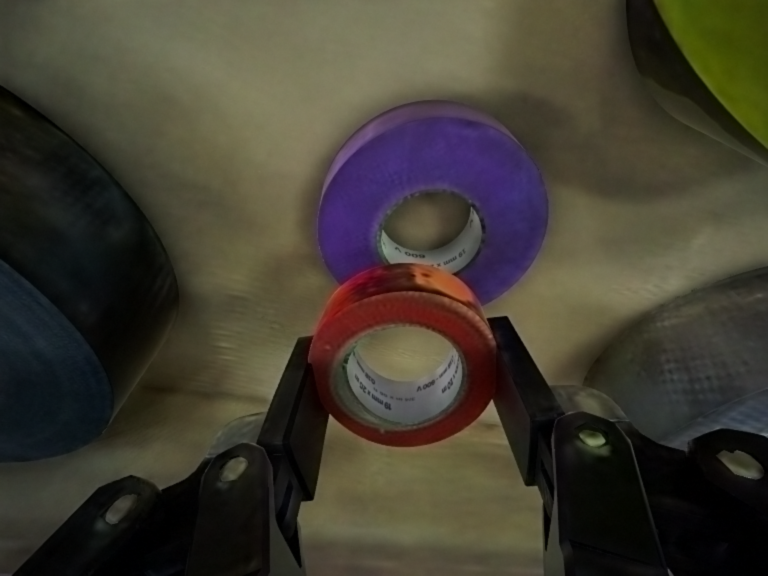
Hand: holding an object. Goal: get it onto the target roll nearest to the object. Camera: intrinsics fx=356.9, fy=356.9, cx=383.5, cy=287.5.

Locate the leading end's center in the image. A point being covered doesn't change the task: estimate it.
(403, 340)
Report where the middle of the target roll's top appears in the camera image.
(432, 240)
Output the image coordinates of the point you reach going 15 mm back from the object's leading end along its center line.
(405, 373)
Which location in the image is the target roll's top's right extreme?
(551, 226)
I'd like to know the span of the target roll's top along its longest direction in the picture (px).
235 px
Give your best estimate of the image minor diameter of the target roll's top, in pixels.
198 px
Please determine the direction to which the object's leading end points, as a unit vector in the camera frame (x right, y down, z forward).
[0.02, -0.45, 0.89]
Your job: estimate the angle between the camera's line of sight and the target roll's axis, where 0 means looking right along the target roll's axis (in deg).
33 degrees
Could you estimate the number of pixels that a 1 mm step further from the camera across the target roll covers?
2.6
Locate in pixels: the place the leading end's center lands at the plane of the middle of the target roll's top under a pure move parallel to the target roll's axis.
(400, 288)
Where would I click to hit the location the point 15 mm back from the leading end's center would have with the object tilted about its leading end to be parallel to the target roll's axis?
(405, 382)
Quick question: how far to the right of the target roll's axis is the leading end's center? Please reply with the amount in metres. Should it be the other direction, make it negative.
-0.012
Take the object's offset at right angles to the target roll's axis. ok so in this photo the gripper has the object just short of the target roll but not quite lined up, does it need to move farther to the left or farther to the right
farther to the right
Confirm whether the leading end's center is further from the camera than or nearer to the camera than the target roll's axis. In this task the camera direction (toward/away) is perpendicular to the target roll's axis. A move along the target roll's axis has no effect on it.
further
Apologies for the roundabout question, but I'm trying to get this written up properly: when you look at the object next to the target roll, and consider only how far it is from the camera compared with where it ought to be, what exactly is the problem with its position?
It's too far from the camera
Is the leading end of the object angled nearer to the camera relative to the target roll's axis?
no
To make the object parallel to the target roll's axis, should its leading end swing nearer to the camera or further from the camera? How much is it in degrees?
nearer, 13 degrees
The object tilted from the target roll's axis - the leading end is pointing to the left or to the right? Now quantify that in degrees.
left, 1 degree
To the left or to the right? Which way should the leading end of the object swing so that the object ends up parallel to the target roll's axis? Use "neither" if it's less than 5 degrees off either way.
neither
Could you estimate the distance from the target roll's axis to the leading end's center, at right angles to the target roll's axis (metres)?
0.022 m
